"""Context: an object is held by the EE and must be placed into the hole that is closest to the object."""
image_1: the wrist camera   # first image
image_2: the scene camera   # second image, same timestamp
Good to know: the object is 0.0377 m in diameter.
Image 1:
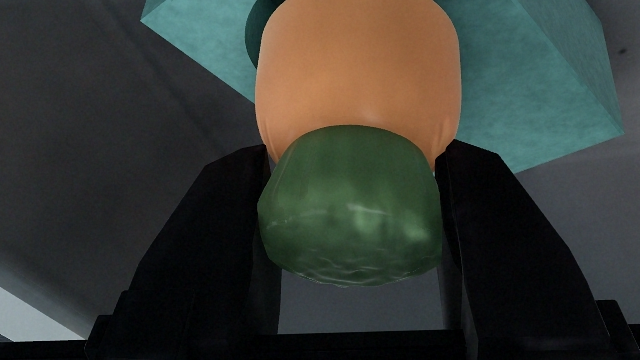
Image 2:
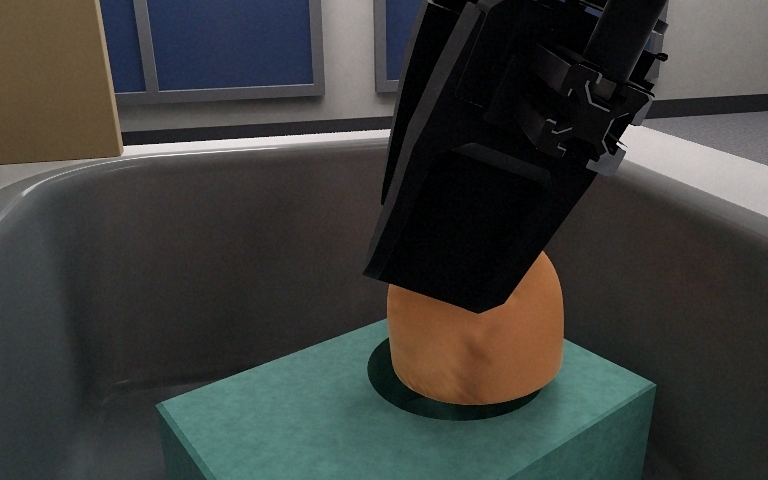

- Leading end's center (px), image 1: (360,49)
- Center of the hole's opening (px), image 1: (345,46)
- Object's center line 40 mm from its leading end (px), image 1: (350,240)
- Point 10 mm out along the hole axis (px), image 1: (342,84)
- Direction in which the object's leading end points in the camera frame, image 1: [0.07, -0.87, 0.49]
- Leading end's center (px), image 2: (474,355)
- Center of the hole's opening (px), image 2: (454,365)
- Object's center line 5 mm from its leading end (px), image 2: (473,335)
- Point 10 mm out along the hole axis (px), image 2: (455,327)
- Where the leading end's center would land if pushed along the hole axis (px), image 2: (473,373)
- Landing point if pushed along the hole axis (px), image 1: (361,32)
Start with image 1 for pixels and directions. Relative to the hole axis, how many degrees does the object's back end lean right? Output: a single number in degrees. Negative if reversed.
1
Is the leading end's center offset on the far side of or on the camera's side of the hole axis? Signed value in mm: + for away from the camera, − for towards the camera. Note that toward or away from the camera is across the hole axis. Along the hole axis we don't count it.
-4
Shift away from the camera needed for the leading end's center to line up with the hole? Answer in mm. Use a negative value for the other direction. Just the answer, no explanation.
4
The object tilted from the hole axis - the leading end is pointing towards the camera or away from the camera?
Towards
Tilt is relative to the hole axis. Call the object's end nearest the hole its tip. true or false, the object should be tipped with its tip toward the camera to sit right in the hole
false
